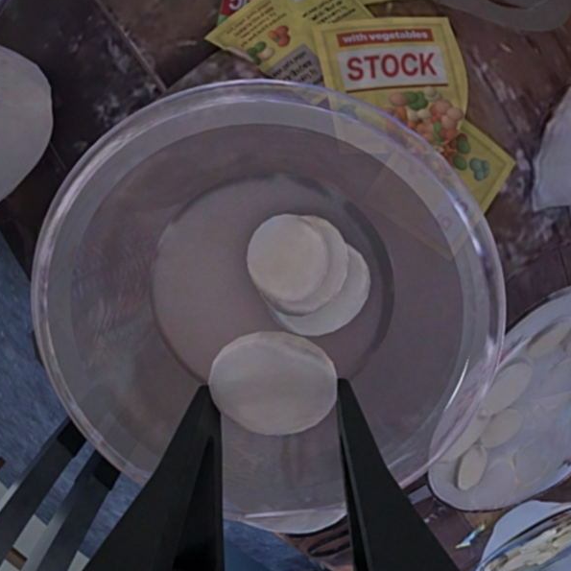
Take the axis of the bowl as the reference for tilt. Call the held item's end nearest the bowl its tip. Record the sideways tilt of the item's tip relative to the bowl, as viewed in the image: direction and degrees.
Left, 3°

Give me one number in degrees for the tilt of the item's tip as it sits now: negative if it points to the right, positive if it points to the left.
+3°

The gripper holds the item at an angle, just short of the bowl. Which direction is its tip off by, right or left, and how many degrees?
Left, 3 degrees

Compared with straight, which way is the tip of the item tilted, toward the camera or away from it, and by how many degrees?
Toward the camera, 9°

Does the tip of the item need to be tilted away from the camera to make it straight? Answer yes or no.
yes

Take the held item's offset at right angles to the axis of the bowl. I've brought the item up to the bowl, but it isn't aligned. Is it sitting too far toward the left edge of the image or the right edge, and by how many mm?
The right edge, 7.6 mm

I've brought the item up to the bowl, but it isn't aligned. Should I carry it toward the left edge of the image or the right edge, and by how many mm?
The left edge, 7.6 mm
